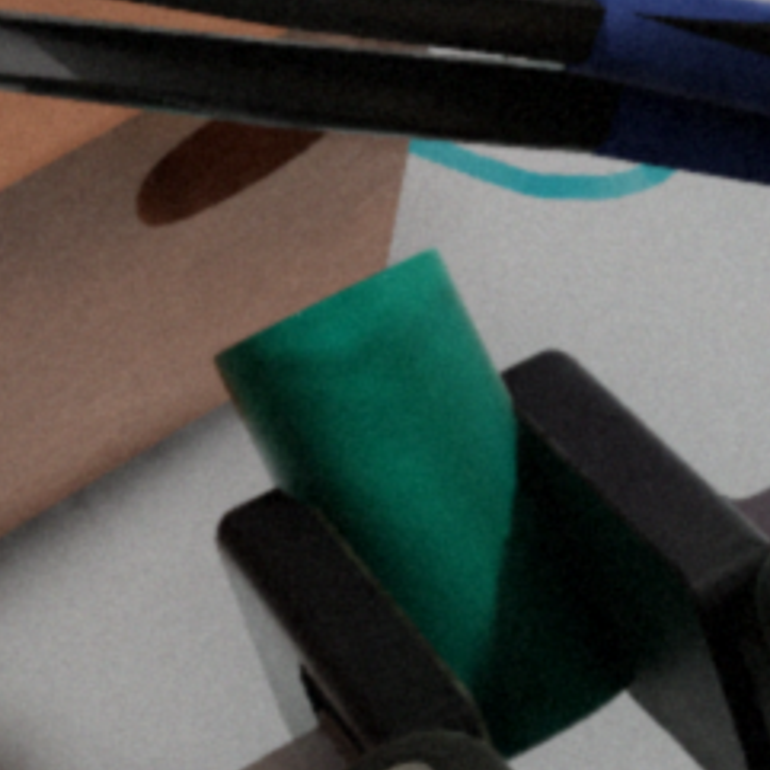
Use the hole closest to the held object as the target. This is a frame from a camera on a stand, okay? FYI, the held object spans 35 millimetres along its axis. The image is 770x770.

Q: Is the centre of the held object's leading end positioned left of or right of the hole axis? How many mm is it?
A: Left, 1.7 mm
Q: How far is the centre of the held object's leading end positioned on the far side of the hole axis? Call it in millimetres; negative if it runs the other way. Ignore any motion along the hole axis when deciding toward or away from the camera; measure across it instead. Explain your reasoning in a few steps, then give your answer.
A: Leading end at (323, 300), hole at (249, 143)
Gap along the axis ≈ 11.2 mm
Pushed straight in, it lands at (244, 178)
Its miss has a component of 26.7 px farther from the camera
Scale that way ≈ 3.87 px/mm
Offset = 26.7 / 3.87 = 6.9 mm
Answer: 6.9
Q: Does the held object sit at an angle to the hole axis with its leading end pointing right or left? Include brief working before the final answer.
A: Leading end at (323, 300)
30 mm back along its center line: (502, 668)
If it were straight, that would be at (546, 644)
The difference has a component of 51.2 px left
At about 13.96 px/mm, that's 51.2 / 13.96 = 3.7 mm
Its tail end leans asin(3.7 / 30) = 7° that way, so its leading end points right
Answer: Right
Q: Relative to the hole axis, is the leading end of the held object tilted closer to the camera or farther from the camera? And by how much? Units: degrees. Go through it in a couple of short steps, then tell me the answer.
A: If it were straight, the held object would be seen about 76° from end-on
It's seen about 90° from end-on
Its tail end leans 90 - 76 = 14° farther from the camera, so its leading end points closer to the camera
Answer: Closer, 14°
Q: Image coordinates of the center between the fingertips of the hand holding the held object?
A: (425, 541)
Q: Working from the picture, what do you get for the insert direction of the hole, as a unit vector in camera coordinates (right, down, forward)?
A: [-0.55, -0.78, 0.29]
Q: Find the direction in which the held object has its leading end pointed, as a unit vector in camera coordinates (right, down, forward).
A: [-0.45, -0.89, 0.08]
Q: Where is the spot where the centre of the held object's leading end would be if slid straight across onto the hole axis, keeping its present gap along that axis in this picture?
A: (331, 268)
